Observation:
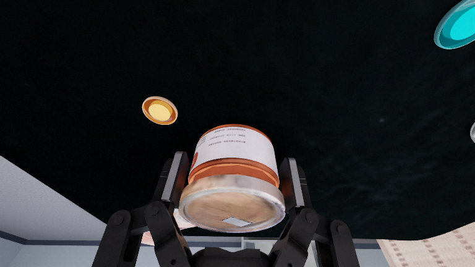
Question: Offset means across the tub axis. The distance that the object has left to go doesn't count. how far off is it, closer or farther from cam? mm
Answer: closer, 4 mm

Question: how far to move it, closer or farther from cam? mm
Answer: farther, 4 mm

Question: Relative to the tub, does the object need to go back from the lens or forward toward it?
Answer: Back from the lens, 4 mm.
